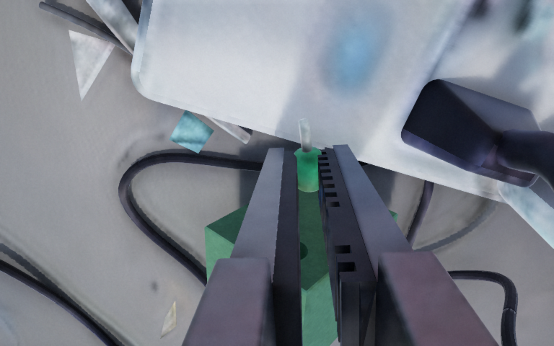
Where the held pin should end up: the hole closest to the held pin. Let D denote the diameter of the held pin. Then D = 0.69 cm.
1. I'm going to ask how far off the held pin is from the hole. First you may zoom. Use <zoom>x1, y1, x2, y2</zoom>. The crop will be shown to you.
<zoom>210, 100, 420, 310</zoom>
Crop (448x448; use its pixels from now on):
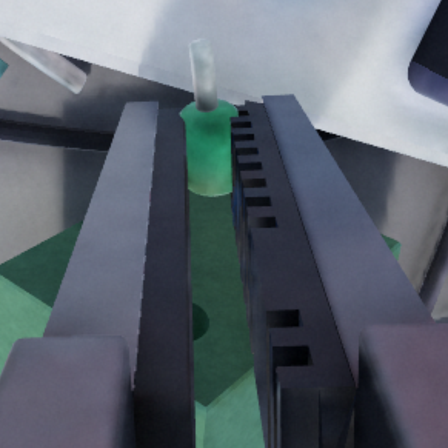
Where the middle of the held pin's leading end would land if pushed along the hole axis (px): (201, 321)
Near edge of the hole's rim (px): (171, 343)

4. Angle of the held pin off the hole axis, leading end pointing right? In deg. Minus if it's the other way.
10

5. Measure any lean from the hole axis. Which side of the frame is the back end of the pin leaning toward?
Left
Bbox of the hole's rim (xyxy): [138, 298, 209, 343]

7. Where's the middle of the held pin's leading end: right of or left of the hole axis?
Right

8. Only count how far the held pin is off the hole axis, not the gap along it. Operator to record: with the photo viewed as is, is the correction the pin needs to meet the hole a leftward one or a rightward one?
Leftward
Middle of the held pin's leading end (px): (215, 183)
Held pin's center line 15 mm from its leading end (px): (201, 56)
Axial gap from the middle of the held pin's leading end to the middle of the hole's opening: 19.3 mm
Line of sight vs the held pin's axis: 61 degrees

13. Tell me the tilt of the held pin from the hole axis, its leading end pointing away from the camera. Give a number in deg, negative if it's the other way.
0
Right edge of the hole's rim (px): (209, 323)
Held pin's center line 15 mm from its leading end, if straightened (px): (227, 56)
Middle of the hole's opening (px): (173, 320)
